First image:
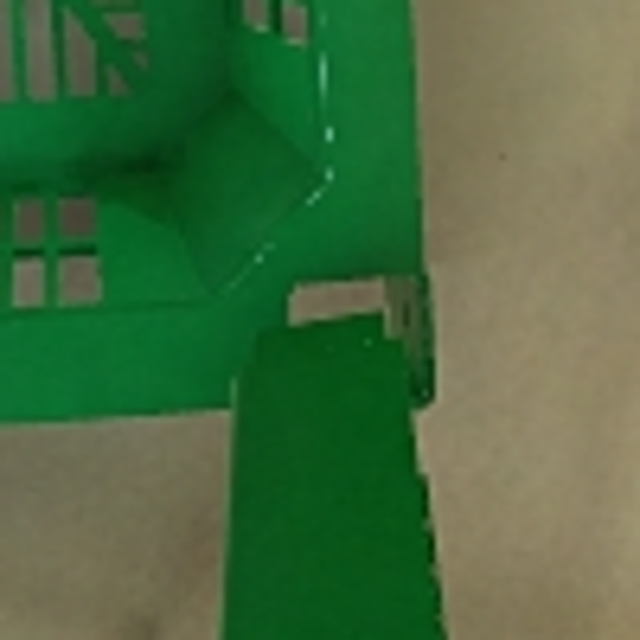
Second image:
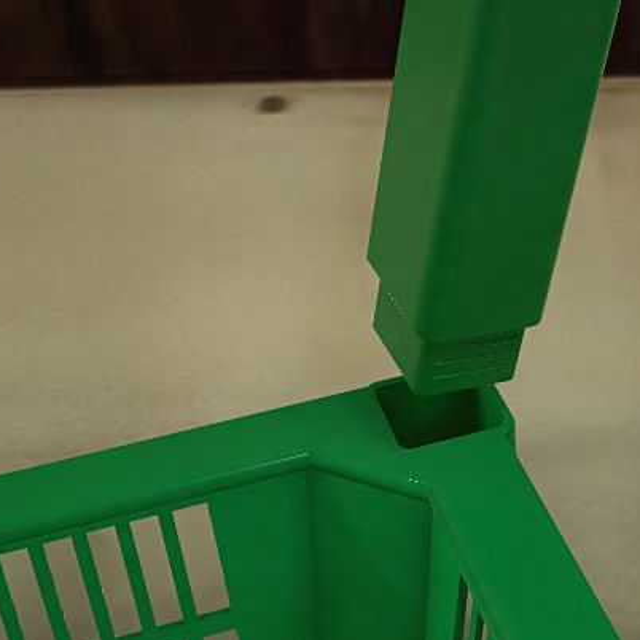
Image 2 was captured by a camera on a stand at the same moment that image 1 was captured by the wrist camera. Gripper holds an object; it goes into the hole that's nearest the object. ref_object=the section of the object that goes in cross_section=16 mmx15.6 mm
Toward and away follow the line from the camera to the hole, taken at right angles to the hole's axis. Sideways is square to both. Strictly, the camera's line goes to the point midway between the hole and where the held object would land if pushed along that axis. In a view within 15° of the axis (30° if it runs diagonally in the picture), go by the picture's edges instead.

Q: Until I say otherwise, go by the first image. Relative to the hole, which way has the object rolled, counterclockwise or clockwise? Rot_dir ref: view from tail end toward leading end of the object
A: Counterclockwise
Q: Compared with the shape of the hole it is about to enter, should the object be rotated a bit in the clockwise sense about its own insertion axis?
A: Yes
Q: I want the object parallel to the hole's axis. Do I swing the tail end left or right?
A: Right
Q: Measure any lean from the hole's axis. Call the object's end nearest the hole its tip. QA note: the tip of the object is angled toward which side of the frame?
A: Right
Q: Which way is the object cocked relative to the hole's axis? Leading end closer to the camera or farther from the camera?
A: Closer
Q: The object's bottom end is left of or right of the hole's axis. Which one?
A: Left
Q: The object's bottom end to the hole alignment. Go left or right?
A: Right
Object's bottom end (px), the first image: (327, 379)
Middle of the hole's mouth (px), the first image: (357, 344)
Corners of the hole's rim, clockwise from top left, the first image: (287, 286), (419, 275), (425, 401), (294, 413)
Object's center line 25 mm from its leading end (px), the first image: (332, 489)
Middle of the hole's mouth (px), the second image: (438, 405)
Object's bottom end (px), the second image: (444, 354)
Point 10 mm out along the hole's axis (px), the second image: (433, 350)
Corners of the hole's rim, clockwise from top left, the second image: (371, 387), (473, 363), (507, 423), (401, 450)
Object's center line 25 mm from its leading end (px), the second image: (474, 207)
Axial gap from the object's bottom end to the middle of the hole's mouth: 1.30 cm
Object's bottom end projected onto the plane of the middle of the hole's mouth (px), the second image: (450, 426)
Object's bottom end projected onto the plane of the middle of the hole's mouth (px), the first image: (313, 350)
